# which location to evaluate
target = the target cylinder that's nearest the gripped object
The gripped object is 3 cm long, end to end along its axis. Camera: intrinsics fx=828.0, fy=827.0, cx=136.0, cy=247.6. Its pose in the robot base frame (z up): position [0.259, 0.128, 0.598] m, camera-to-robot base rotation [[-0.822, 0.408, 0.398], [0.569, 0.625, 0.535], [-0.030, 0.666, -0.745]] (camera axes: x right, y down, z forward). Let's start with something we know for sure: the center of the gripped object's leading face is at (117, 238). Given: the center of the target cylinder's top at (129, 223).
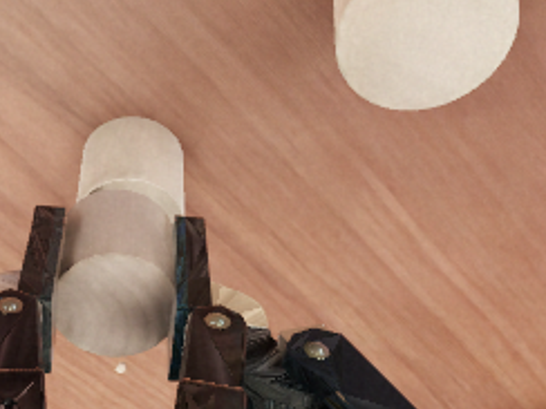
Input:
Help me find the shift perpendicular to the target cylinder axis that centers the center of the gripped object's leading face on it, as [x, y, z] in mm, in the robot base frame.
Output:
[-0.6, 3.8, 0.0]
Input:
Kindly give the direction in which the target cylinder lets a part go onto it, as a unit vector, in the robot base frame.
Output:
[0.00, 0.00, -1.00]
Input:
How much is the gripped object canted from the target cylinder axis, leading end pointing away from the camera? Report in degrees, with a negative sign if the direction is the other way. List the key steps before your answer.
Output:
If it were straight, the gripped object would be seen about 41° from end-on
It's seen about 32° from end-on
Its tail end leans 41 - 32 = 9° toward the camera, so its leading end points away from the camera
=> 9
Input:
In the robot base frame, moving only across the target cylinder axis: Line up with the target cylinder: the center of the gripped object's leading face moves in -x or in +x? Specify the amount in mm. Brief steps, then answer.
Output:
Move right ≈ 2.9 mm, along [-0.79, 0.62, 0.00]
Move away from the camera ≈ 2.6 mm, along [0.62, 0.79, 0.00]
x: 2.9 × -0.79 + 2.6 × 0.62 = -0.7 mm
=> -x, 0.7 mm
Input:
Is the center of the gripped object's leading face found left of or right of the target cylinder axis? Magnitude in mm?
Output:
Left, 2.9 mm
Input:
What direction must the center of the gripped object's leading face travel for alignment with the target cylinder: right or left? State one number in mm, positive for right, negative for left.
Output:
2.9
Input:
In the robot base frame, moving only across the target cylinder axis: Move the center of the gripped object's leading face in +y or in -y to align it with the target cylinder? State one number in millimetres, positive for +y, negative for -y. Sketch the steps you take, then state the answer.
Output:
Move right ≈ 2.9 mm, along [-0.79, 0.62, 0.00]
Move away from the camera ≈ 2.6 mm, along [0.62, 0.79, 0.00]
y: 2.9 × 0.62 + 2.6 × 0.79 = 3.9 mm
=> 3.9
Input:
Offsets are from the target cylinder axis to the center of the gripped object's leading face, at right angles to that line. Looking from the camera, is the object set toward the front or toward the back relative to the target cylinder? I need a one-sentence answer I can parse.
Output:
It is set toward the front.
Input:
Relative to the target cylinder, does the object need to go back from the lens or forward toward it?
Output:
Back from the lens, 2.6 mm.
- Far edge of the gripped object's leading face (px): (114, 284)
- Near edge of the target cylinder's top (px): (132, 179)
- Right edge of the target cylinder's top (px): (184, 227)
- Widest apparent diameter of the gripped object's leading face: 114 px
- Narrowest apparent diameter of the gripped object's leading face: 95 px
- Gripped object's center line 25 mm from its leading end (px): (114, 296)
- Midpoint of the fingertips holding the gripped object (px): (118, 243)
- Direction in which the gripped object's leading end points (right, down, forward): [0.01, -0.53, 0.85]
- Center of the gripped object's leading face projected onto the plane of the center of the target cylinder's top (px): (118, 215)
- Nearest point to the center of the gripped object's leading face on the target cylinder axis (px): (128, 246)
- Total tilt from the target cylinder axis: 10 degrees
